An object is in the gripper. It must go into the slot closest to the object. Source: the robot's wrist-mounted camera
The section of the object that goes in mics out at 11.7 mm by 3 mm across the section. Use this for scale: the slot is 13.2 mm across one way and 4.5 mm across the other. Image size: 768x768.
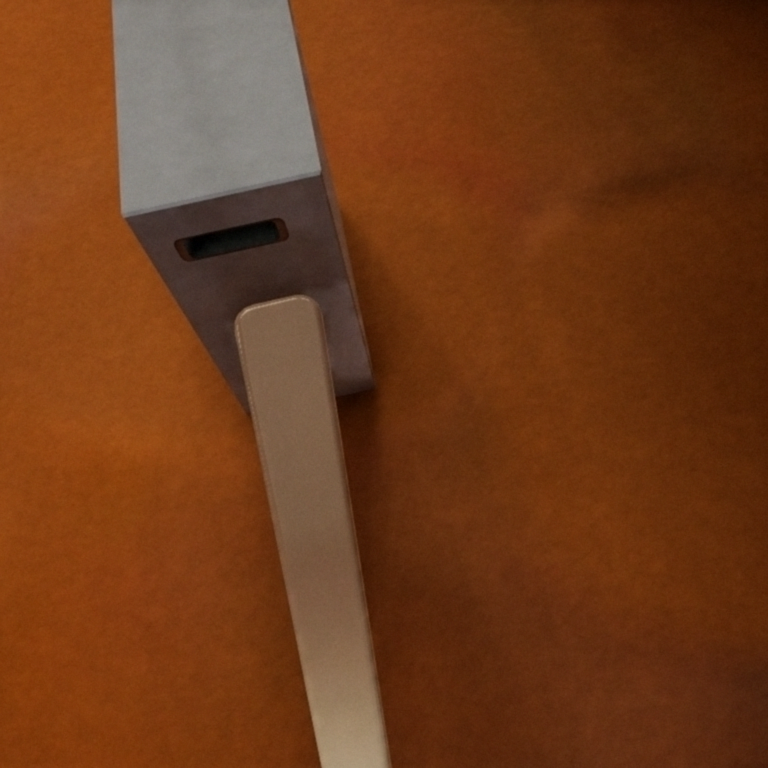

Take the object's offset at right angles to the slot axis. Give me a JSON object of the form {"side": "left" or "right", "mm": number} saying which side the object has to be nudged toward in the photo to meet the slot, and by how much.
{"side": "left", "mm": 5}
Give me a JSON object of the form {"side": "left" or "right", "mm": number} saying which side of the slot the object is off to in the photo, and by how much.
{"side": "right", "mm": 5}
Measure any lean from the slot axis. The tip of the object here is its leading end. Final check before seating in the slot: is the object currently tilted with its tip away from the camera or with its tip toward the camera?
It is tilted with its tip 3° toward the camera.
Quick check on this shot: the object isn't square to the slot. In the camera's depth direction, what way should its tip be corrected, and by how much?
Away from the camera, 3°
